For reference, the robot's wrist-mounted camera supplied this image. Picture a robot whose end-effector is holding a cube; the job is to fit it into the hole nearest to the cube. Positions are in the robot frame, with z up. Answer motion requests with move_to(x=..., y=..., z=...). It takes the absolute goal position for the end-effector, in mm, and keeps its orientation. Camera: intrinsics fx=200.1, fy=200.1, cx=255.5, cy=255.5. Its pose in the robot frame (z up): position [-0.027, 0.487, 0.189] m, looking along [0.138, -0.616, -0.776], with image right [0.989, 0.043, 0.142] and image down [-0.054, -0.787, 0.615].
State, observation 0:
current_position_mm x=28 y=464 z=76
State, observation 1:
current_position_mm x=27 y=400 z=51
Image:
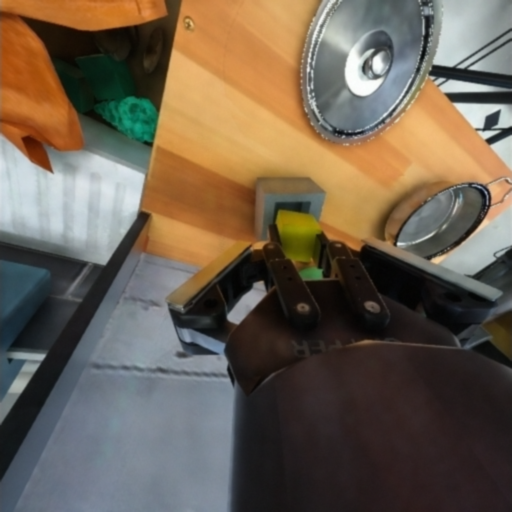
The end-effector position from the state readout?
x=27 y=400 z=51

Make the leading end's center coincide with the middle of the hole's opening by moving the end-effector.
move_to(x=26, y=407, z=47)
